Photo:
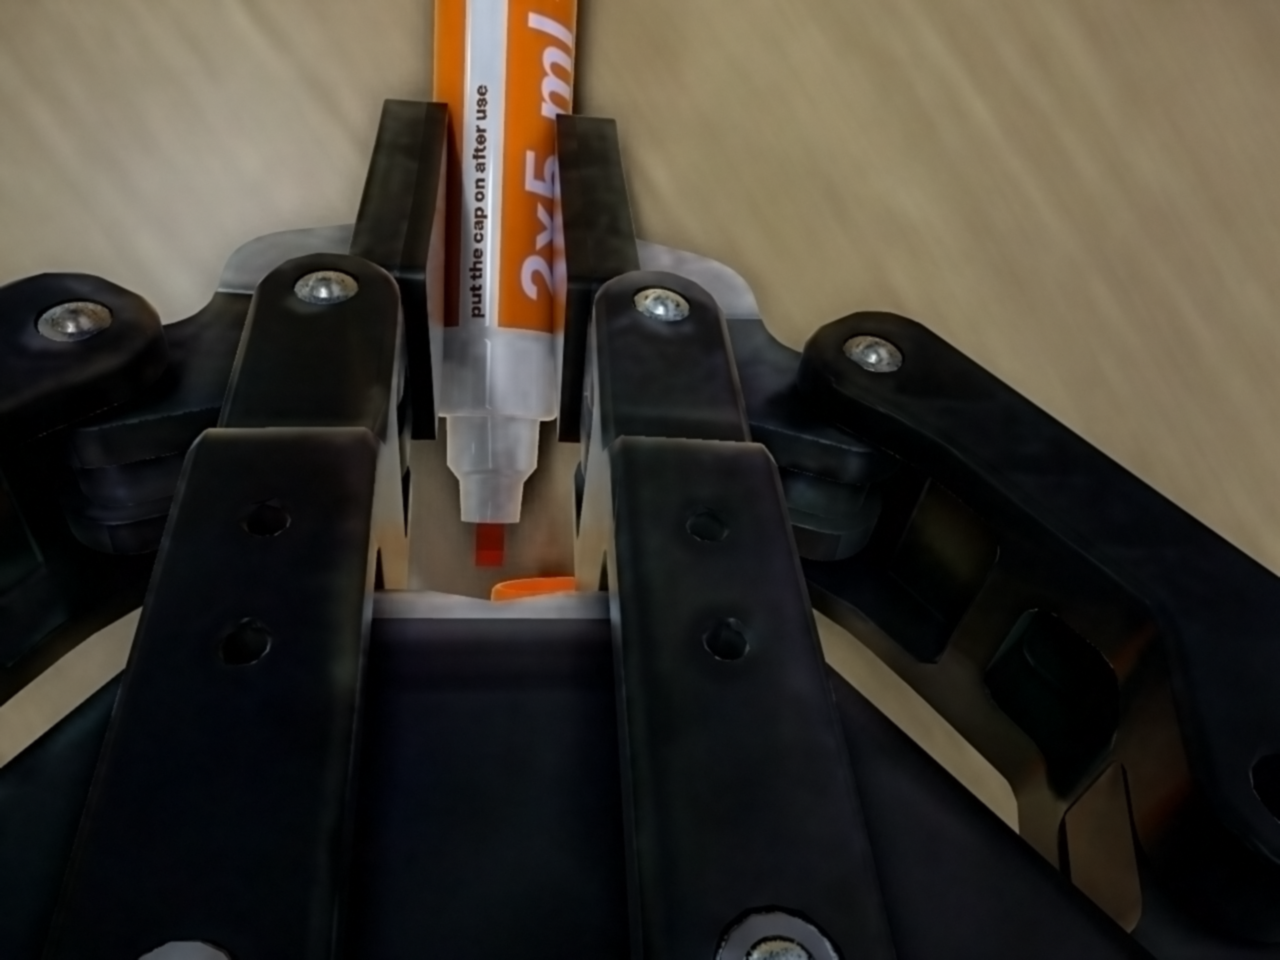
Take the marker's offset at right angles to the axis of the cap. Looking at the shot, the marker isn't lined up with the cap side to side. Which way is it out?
Left

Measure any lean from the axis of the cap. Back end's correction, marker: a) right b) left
b

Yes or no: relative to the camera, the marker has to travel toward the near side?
Yes
